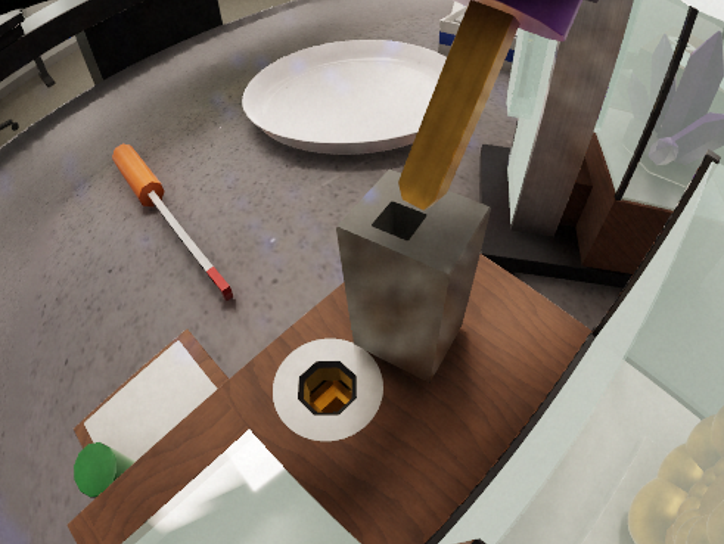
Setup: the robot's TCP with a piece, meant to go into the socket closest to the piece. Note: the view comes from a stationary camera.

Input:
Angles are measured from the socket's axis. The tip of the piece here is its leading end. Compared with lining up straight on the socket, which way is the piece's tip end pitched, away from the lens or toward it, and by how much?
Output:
Toward the lens, 21°

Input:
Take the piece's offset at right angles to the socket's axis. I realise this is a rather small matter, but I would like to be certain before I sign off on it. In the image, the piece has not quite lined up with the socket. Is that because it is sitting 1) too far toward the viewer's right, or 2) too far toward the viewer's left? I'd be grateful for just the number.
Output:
1

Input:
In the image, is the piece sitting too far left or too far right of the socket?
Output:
Right

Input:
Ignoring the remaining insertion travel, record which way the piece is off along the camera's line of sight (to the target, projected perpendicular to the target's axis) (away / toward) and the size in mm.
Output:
Toward, 3.5 mm

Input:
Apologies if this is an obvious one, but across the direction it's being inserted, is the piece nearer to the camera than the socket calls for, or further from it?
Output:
nearer

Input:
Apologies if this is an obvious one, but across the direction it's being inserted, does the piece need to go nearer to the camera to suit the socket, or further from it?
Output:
further

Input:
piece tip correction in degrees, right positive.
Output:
18

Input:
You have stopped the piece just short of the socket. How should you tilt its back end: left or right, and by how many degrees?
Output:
Left, 18°
